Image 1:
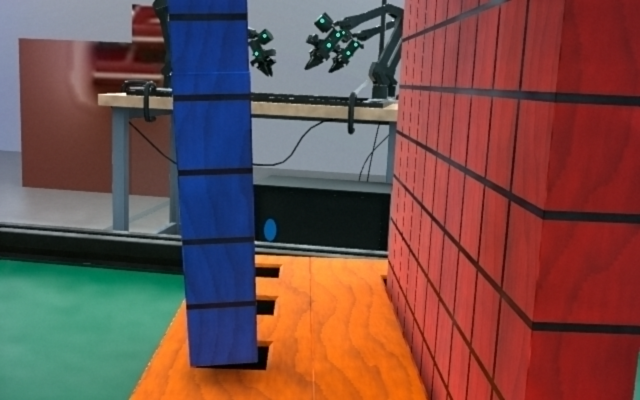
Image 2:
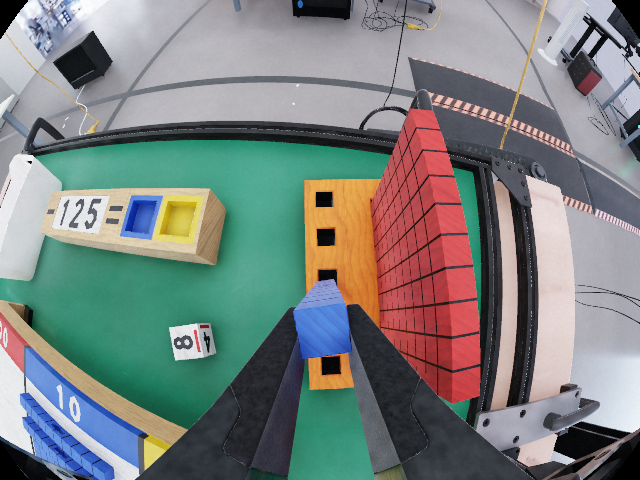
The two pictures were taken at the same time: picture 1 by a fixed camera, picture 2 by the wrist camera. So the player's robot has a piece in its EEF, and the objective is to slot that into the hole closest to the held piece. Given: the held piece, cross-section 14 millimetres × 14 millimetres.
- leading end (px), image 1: (223, 347)
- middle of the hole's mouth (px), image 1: (234, 353)
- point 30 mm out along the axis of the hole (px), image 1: (237, 226)
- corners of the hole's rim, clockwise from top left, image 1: (203, 339), (271, 341), (267, 369), (192, 366)
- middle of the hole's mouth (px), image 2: (327, 278)
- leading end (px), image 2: (326, 288)
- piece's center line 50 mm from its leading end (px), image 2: (326, 295)
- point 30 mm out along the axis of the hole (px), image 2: (329, 272)
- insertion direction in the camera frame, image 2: [0.00, 0.28, 0.96]
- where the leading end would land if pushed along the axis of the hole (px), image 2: (326, 289)
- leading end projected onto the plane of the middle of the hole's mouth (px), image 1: (223, 369)
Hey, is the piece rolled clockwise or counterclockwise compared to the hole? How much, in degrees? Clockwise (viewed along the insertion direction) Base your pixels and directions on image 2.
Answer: counterclockwise, 7 degrees
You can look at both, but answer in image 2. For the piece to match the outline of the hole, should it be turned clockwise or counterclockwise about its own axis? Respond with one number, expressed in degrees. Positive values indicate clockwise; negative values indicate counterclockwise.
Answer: 7
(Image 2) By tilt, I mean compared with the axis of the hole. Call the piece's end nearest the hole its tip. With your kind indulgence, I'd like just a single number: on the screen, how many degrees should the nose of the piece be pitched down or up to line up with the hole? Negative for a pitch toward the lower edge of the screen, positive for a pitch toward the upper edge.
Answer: -11°
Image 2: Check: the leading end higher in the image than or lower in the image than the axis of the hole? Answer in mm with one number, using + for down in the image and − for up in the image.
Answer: 8.8
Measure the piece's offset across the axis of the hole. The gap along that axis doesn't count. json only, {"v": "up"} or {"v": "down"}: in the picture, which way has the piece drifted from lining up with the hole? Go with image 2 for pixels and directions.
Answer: {"v": "down"}
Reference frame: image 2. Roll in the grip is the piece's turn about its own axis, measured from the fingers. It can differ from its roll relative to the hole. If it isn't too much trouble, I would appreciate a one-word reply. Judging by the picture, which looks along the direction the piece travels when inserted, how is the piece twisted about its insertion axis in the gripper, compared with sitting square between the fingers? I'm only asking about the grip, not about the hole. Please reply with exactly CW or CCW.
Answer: CCW
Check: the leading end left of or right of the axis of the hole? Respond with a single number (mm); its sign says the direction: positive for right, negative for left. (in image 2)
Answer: -1.1
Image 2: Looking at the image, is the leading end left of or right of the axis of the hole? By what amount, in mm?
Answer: left, 1.1 mm
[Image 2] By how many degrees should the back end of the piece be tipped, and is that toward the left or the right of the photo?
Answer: 2°, toward the right.
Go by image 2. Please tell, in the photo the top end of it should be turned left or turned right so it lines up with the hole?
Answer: right
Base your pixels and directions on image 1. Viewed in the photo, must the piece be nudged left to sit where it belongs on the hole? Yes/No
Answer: No
